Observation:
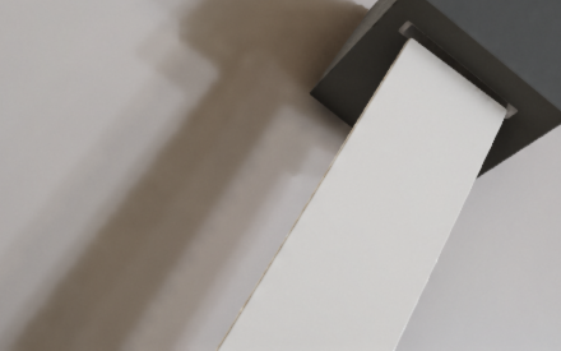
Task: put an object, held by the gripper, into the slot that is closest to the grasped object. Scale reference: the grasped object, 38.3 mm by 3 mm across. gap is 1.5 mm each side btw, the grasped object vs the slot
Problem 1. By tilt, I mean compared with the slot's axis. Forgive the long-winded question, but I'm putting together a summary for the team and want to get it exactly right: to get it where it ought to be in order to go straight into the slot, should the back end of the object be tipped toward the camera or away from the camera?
Toward

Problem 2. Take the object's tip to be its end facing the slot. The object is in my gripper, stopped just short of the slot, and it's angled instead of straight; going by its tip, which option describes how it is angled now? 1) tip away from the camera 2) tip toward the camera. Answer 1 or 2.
2

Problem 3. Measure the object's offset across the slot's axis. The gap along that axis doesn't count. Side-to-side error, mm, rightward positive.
0.6 mm
